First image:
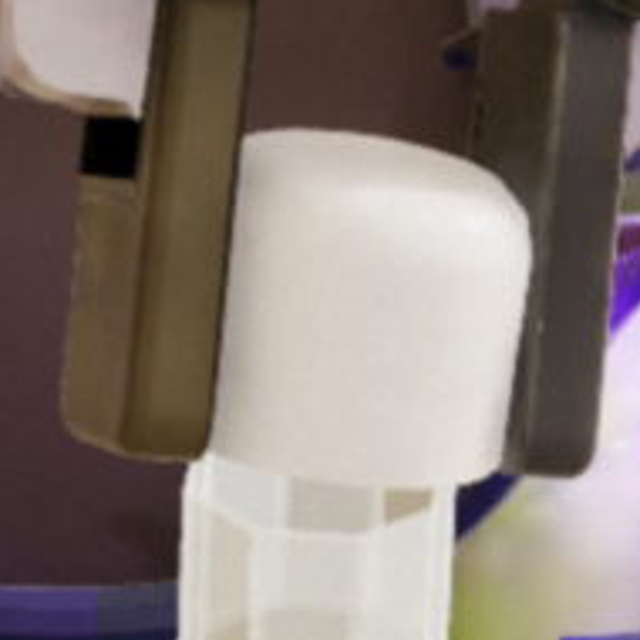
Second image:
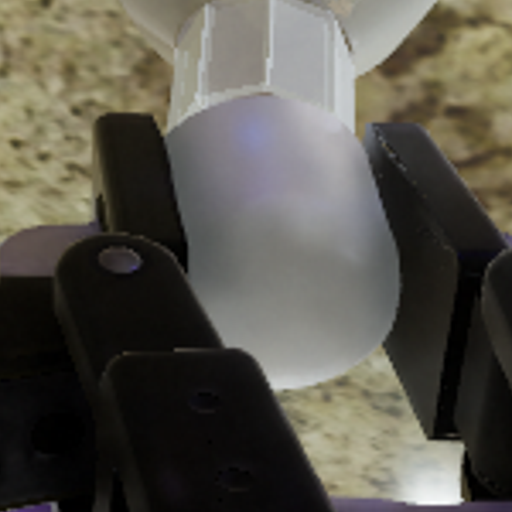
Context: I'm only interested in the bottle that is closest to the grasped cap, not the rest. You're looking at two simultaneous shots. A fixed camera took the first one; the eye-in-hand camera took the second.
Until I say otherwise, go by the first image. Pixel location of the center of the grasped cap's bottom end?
(326, 434)
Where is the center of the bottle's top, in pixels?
(320, 475)
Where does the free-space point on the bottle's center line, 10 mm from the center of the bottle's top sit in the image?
(324, 367)
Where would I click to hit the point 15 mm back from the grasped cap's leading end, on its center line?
(355, 258)
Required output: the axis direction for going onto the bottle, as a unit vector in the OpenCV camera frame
[-0.05, 0.90, 0.44]
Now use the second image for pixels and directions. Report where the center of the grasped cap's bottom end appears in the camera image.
(254, 190)
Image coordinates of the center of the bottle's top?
(258, 151)
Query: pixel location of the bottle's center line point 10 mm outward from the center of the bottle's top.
(255, 210)
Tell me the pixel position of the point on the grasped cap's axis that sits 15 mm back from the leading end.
(273, 271)
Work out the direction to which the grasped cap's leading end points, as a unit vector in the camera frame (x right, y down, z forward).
[0.01, -0.52, 0.85]
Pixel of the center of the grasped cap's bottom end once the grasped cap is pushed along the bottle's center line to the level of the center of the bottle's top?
(255, 162)
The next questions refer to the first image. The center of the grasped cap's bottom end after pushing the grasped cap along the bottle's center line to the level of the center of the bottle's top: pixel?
(324, 486)
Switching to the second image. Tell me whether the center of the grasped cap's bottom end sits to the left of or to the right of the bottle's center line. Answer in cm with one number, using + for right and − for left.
0.0
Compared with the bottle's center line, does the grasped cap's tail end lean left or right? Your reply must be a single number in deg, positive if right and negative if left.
11
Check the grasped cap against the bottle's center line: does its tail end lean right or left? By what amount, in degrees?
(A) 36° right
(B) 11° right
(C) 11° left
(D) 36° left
B
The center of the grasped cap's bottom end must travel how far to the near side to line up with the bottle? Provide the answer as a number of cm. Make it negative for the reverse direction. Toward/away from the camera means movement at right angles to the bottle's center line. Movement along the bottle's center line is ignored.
0.2
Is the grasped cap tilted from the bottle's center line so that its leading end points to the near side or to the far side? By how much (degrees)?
9° to the far side
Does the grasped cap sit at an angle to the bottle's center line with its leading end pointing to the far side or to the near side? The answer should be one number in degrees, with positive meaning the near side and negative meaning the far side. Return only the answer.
-9
